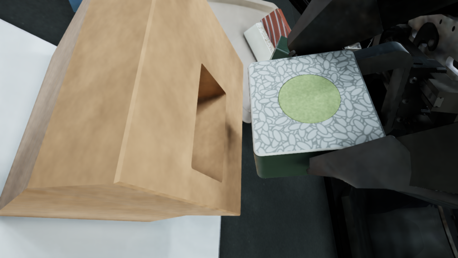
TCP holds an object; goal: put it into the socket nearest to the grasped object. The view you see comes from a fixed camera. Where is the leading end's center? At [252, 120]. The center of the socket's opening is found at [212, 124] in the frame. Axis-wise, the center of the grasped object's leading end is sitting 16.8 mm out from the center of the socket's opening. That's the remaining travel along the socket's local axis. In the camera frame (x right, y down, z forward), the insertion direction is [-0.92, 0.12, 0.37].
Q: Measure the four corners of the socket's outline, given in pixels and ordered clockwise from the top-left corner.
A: [201, 62], [226, 94], [222, 183], [190, 167]
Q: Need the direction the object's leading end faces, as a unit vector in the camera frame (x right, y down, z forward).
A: [-0.99, 0.09, 0.13]
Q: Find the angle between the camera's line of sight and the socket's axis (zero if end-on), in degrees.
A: 65
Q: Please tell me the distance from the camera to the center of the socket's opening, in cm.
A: 10.0 cm
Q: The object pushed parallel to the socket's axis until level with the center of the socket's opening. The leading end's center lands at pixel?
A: [210, 126]
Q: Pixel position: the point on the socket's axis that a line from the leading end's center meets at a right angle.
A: [253, 118]
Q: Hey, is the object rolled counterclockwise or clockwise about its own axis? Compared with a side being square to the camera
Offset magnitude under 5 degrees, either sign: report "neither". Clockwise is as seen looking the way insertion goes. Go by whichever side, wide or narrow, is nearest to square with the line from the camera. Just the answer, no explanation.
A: Clockwise
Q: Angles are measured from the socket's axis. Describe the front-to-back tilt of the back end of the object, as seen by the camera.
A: Leaning away from the camera
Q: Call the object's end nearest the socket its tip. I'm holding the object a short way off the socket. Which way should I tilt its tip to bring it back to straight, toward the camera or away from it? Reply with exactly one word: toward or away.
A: away
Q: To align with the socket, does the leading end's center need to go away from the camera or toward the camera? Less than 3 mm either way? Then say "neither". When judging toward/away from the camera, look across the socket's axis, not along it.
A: neither
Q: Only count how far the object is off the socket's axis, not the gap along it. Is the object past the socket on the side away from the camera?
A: No
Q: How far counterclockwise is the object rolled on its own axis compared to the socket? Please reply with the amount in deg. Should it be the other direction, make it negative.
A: -6
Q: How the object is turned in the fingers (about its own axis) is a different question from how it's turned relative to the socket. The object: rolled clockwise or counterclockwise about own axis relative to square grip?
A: Clockwise
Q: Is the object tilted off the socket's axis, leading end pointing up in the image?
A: Yes
